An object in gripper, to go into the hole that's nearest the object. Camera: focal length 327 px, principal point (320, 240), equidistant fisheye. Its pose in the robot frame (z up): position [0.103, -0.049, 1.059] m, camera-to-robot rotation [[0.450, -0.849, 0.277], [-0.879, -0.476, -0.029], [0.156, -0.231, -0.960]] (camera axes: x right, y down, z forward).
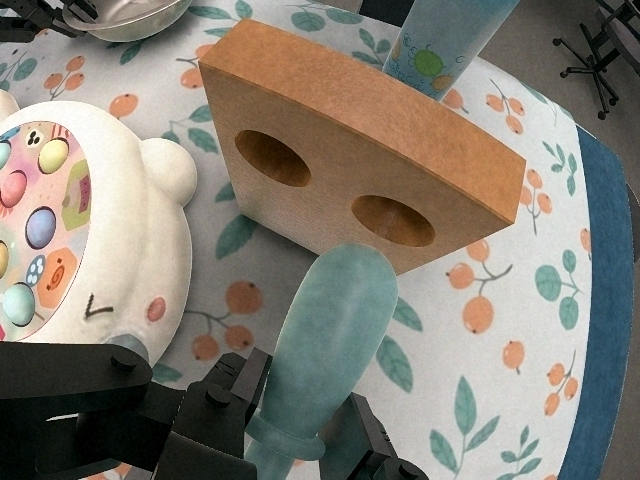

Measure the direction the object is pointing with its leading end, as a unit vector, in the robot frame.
[1.00, 0.01, -0.08]
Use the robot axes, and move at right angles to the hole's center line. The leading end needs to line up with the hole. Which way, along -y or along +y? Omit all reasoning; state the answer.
-y
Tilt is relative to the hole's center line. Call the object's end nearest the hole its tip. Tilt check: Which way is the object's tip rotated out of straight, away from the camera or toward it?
The tip is rotated 4° away from the camera.
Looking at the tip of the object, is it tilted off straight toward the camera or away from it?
Away
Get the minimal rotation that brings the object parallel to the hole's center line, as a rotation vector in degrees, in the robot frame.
[0, -4, -1]
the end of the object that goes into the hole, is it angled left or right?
left
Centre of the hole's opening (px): (392, 223)
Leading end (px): (369, 249)
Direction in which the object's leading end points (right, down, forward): [0.43, -0.83, 0.35]
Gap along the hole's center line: 12 mm
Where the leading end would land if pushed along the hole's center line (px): (383, 219)
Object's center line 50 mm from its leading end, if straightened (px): (302, 384)
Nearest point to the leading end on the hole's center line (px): (378, 253)
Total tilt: 4°
